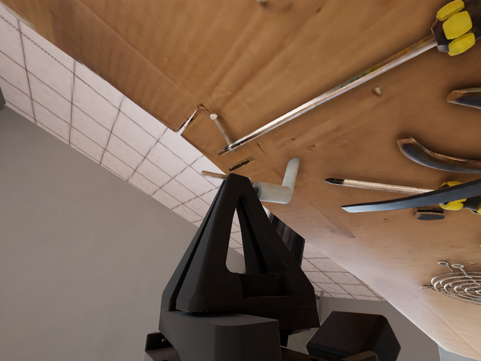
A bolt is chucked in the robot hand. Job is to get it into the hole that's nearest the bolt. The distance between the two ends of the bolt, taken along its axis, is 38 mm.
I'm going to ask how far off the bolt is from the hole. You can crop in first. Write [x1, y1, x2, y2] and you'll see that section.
[200, 130, 300, 230]
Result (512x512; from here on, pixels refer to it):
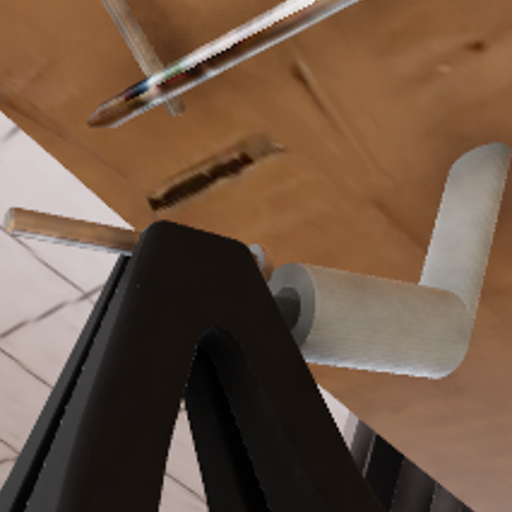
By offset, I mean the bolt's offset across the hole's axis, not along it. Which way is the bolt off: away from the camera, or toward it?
away
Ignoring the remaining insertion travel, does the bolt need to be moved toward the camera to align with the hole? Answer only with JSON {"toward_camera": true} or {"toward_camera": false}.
{"toward_camera": true}
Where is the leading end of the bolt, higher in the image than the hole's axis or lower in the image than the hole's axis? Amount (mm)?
5.0 mm higher
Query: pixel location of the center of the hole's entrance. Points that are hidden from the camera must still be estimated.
(285,309)
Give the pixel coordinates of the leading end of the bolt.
(268,268)
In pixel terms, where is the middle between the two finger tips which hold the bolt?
(187,238)
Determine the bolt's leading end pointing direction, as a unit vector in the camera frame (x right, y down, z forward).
[0.84, 0.15, 0.52]
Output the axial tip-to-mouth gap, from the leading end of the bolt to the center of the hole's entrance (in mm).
1.9
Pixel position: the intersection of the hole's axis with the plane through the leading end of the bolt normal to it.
(274,308)
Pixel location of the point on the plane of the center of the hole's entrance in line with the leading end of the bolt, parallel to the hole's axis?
(279,270)
